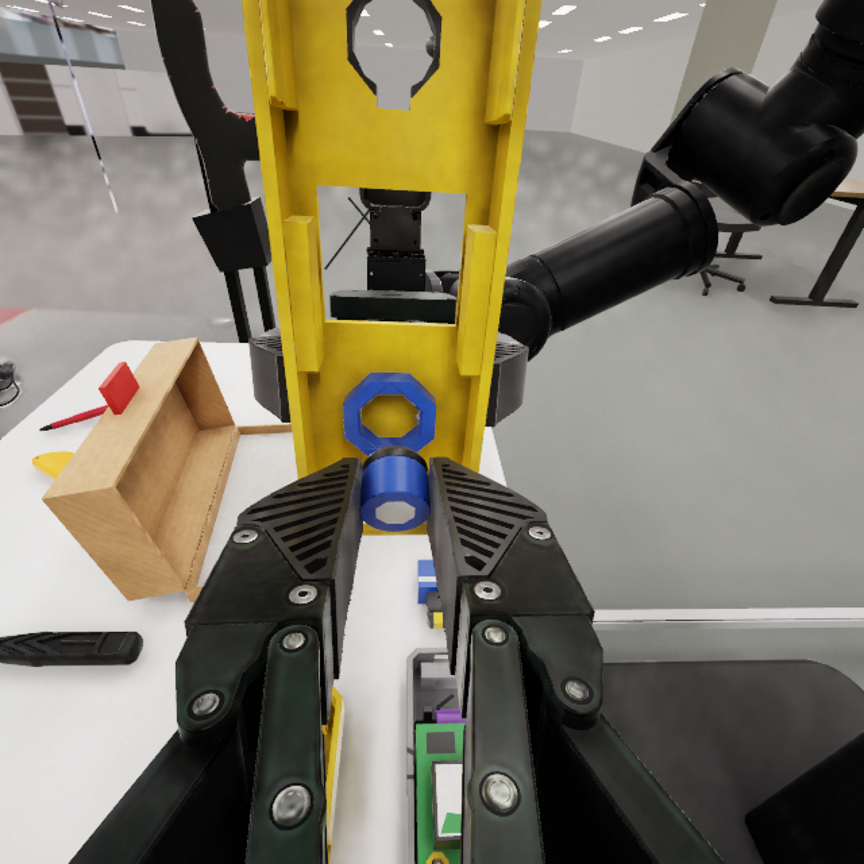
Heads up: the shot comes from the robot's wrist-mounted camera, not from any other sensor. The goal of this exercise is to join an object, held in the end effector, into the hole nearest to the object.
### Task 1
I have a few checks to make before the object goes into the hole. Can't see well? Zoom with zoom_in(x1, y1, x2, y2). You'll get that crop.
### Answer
zoom_in(300, 390, 500, 590)
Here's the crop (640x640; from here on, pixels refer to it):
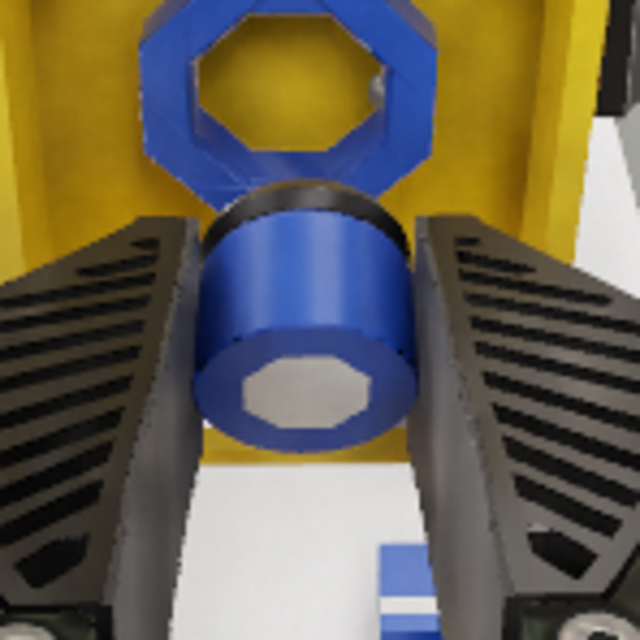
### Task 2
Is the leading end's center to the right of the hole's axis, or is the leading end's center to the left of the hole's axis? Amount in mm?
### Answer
2.0 mm right
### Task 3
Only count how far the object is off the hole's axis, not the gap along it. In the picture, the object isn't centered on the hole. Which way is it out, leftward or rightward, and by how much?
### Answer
Rightward, 2.0 mm
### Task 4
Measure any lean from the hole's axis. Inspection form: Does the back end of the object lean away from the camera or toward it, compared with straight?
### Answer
The back end leans 15° away from the camera.
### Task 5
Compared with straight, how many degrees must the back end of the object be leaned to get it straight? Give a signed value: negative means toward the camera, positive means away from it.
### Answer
-15°
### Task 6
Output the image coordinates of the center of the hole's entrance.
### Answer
[288, 104]
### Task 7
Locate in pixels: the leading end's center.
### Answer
[305, 239]
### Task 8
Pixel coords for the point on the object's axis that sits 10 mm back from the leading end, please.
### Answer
[305, 314]
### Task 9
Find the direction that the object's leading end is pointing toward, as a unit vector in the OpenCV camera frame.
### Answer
[-0.06, -0.72, 0.69]
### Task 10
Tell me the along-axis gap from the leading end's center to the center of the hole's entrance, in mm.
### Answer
29.5
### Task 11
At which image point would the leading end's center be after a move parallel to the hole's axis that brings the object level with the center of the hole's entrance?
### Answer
[304, 100]
